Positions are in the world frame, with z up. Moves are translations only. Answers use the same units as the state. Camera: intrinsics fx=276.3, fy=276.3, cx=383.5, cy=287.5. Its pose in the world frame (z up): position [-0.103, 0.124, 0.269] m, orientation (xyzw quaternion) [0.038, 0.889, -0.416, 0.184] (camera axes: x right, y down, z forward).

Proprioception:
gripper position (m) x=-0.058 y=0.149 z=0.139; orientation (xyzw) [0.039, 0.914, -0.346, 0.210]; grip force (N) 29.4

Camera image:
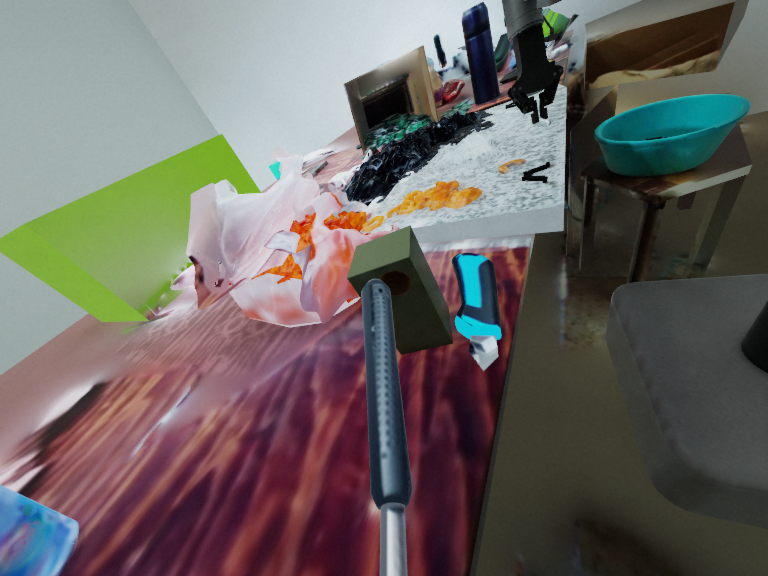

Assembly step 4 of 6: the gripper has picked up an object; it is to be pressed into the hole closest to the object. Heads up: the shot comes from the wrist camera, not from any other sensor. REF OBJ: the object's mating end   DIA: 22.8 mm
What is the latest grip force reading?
29.4 N
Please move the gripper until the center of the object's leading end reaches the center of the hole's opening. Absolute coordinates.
x=-0.073 y=0.146 z=0.134
